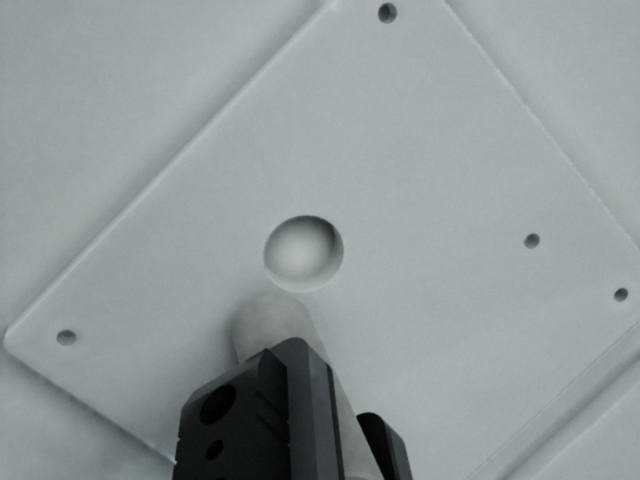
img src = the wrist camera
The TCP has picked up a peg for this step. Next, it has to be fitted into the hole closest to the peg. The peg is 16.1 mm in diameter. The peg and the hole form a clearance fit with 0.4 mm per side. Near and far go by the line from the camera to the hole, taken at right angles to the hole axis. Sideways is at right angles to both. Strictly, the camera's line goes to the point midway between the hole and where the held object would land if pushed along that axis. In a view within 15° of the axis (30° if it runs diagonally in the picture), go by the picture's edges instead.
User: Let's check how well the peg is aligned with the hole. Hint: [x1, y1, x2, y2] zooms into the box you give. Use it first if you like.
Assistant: [140, 190, 430, 480]
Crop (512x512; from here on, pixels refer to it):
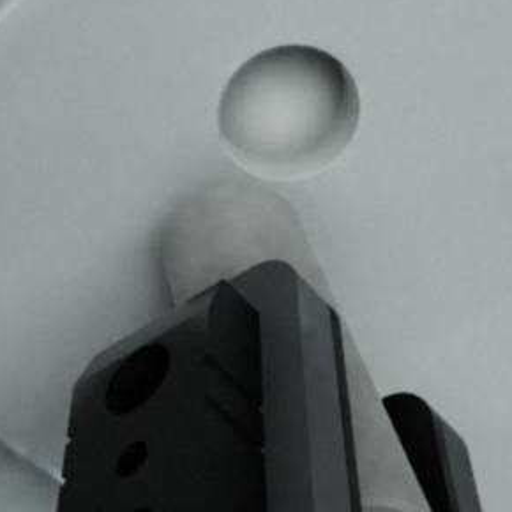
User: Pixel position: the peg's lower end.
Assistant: (232, 243)
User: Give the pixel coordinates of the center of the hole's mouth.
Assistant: (289, 114)
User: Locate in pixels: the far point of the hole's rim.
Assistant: (314, 174)
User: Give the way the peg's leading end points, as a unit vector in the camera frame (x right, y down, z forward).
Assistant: [-0.25, -0.43, 0.87]
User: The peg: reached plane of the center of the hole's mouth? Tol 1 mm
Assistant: No
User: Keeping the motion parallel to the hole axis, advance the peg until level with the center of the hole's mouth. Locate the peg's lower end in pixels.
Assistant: (221, 209)
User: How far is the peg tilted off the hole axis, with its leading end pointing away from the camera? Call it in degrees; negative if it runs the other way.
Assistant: -6
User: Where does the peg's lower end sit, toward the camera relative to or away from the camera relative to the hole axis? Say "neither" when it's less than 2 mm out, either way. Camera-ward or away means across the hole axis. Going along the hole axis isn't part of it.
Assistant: Away
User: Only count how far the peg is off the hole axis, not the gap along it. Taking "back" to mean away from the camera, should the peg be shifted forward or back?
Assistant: forward
